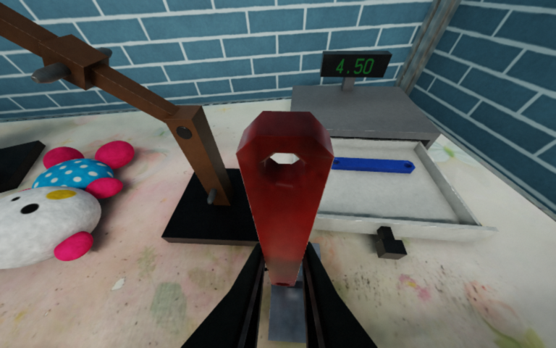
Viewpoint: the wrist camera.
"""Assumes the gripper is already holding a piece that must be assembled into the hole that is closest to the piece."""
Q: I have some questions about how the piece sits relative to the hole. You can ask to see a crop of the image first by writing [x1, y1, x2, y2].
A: [240, 240, 340, 340]
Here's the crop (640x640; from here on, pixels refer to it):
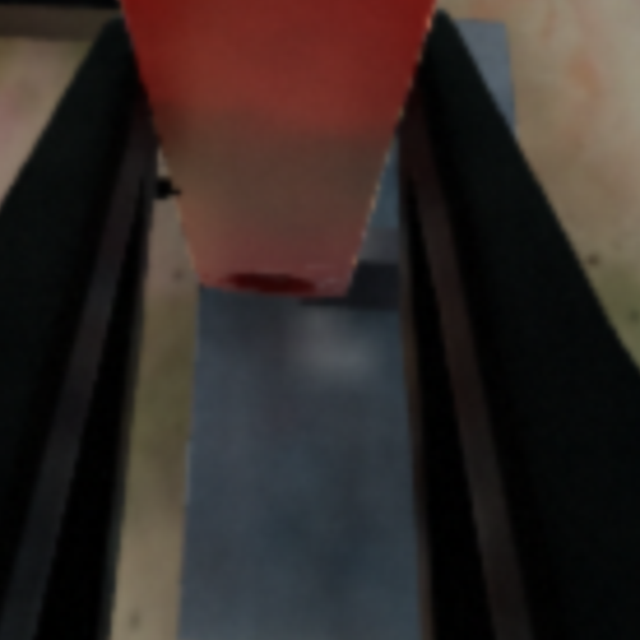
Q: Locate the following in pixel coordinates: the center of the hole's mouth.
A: (373, 267)
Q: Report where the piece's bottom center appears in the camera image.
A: (272, 257)
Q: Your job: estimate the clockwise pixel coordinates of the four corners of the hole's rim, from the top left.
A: (299, 223), (446, 231), (451, 314), (298, 305)
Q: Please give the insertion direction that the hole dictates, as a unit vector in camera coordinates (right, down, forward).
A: [0.02, 0.66, 0.75]
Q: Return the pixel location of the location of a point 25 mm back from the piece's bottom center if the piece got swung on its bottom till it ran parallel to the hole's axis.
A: (272, 219)
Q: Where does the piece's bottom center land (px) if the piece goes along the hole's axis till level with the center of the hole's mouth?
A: (272, 260)
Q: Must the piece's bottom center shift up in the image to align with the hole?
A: no
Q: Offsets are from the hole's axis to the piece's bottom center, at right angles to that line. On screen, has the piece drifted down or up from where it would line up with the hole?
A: Up
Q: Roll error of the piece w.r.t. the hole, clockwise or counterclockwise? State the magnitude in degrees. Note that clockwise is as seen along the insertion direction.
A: 1 deg clockwise
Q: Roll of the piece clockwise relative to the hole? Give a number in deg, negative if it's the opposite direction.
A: 1
